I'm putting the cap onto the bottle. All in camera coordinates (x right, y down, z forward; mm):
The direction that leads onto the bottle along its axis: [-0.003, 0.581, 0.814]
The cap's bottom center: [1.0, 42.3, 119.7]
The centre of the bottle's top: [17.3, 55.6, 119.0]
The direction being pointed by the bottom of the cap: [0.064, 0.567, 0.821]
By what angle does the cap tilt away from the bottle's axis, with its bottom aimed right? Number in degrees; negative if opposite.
3.8

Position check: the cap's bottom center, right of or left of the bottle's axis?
left

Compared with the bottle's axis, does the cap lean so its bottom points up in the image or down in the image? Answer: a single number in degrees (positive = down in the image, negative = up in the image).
-0.9

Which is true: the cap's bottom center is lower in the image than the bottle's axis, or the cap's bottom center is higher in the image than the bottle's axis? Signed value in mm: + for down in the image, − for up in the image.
-11
